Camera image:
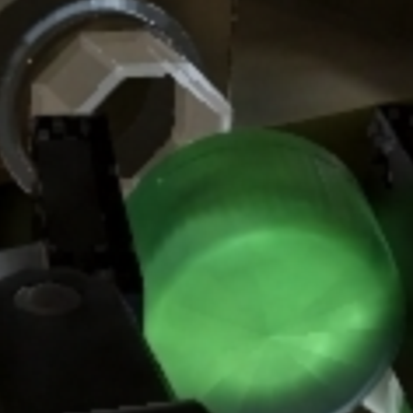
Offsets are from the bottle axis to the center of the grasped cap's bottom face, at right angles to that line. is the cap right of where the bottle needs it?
yes
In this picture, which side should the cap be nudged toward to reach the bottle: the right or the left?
It should be nudged toward the left.
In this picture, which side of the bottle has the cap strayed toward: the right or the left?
It has strayed toward the right.
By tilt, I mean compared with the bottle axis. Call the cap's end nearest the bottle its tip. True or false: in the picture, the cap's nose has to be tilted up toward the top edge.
False
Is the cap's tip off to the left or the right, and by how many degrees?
The right, 14°
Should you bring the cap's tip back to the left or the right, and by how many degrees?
The left, 14°
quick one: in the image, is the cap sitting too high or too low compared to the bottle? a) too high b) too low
b
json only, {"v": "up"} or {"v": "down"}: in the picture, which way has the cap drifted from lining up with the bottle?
{"v": "down"}
